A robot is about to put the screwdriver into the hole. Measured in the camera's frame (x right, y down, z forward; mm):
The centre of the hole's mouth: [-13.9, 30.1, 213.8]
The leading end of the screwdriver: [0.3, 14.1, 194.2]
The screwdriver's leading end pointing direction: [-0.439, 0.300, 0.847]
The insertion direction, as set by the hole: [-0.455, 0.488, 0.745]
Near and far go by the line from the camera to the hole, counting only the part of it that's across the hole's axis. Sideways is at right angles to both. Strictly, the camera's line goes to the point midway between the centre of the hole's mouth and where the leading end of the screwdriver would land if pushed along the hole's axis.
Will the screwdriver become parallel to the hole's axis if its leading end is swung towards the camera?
Yes
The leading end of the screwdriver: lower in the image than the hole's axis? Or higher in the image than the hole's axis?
Higher
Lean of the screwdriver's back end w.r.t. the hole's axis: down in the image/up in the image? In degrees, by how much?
7.5° down
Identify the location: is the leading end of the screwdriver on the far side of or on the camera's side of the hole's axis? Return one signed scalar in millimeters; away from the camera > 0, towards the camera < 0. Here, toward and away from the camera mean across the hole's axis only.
2.8
